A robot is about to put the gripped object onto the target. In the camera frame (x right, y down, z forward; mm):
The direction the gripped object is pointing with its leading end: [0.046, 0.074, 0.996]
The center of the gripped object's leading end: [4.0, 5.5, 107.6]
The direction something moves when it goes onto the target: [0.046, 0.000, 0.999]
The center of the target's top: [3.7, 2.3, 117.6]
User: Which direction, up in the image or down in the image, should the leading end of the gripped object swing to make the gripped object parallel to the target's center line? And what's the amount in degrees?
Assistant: Up, 4°

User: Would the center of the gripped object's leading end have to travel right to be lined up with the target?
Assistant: No

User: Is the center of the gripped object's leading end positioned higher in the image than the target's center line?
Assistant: No
